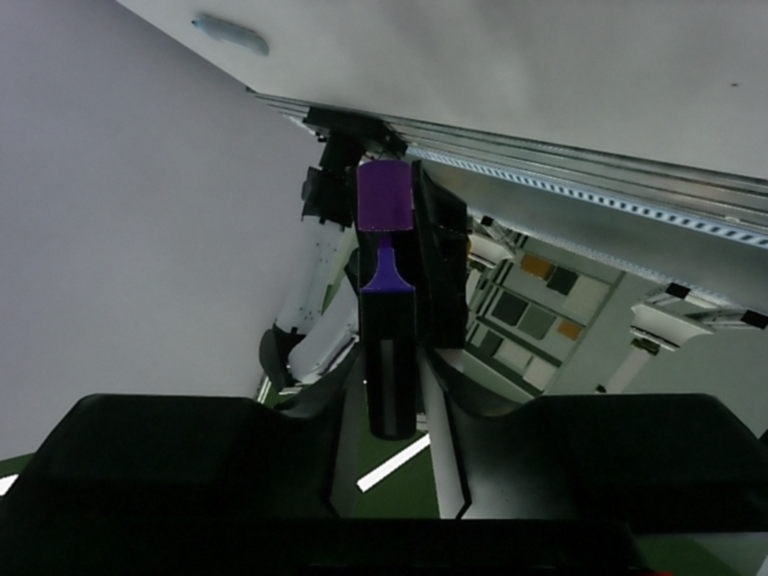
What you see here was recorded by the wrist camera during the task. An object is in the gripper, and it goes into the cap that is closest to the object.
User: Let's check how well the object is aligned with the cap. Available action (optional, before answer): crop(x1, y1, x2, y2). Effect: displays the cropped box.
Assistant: crop(330, 190, 440, 300)
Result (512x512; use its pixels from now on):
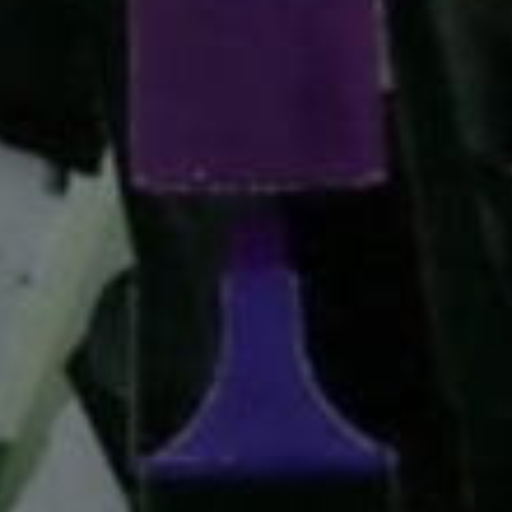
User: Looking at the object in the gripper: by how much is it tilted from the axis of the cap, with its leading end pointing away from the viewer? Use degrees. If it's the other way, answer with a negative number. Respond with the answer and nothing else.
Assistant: 3
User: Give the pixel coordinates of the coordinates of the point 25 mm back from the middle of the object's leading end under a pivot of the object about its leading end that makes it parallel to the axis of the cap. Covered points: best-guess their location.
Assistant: [263, 444]
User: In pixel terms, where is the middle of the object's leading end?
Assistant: [258, 212]
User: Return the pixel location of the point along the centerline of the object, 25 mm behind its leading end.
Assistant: [267, 445]
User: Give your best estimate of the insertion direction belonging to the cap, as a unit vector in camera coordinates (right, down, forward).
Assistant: [-0.02, -1.00, -0.09]
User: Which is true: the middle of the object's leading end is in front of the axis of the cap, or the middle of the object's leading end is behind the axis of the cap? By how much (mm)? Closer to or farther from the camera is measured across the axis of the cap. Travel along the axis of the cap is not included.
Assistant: Unclear from this view: probably between 14 mm in front and 4 mm behind. A closer look or another angle would help.
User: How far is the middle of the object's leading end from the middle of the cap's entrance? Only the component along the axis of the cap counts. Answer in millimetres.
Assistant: 3 mm
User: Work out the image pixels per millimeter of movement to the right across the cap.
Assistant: 9.4
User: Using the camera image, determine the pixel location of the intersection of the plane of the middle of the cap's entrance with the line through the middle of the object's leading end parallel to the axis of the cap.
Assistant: [257, 181]
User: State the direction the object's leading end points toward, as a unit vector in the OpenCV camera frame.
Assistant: [-0.04, -1.00, -0.03]
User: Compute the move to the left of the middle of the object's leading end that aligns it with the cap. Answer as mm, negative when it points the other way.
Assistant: 0
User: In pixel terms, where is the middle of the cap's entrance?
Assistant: [258, 181]
